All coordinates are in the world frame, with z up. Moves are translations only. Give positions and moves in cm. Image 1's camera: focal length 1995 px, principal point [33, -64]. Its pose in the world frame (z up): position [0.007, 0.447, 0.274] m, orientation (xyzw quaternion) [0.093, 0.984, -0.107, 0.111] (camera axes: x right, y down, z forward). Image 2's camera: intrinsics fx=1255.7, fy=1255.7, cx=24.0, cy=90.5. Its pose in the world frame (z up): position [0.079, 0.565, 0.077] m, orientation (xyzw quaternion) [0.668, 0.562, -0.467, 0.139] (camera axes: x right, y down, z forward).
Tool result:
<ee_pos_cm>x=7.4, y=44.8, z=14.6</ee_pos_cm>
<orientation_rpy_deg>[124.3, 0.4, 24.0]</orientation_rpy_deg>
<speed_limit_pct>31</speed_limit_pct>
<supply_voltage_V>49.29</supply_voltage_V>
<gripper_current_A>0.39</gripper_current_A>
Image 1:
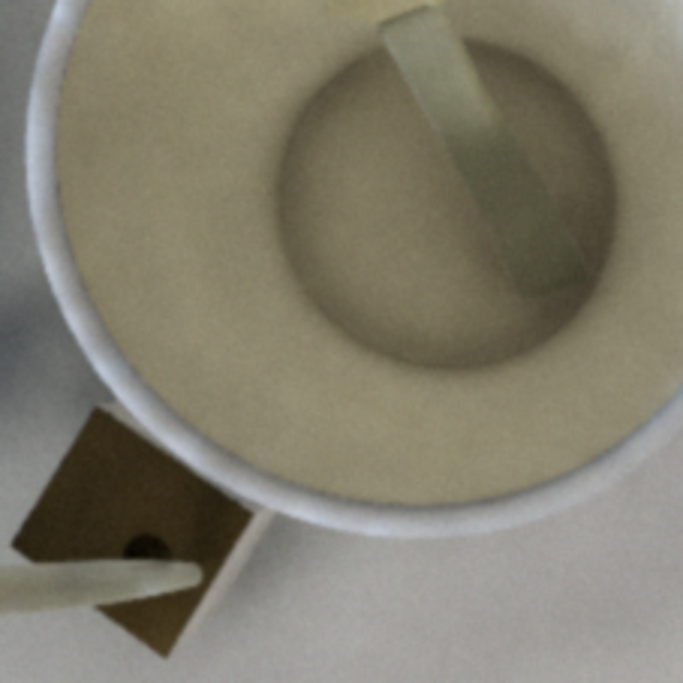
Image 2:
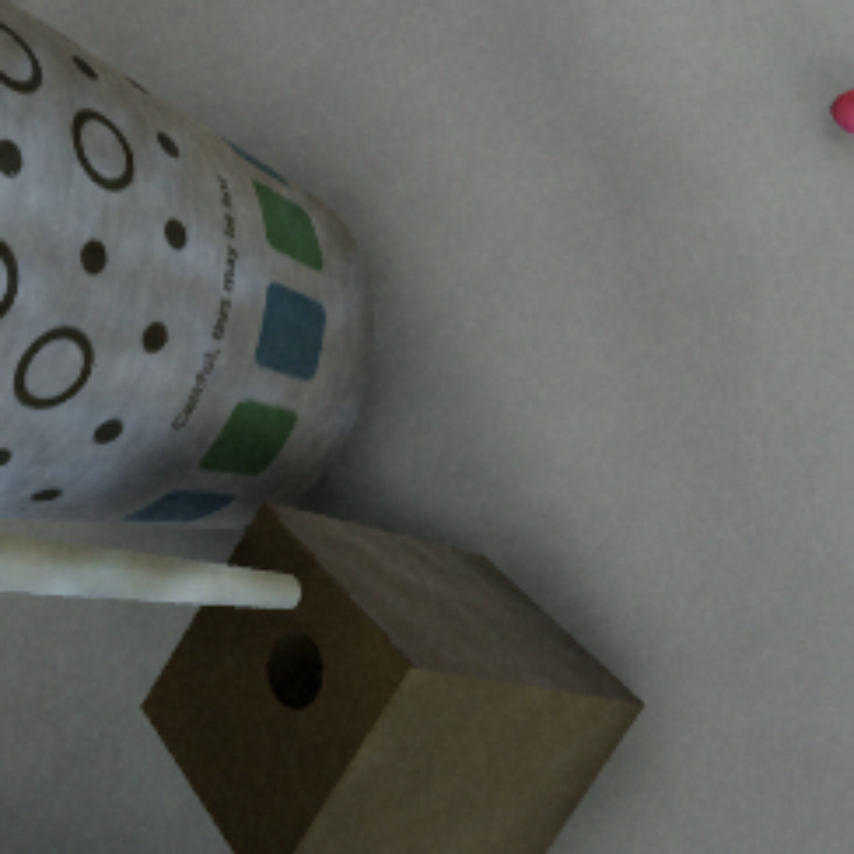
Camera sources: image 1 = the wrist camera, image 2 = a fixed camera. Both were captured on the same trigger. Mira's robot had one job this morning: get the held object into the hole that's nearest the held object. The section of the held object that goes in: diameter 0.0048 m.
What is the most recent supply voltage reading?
49.29 V
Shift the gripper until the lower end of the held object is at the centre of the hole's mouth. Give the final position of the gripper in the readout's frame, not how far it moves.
x=8.1, y=44.5, z=14.3
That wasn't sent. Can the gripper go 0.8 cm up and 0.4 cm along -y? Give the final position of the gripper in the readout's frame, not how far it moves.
x=7.4, y=44.4, z=15.4
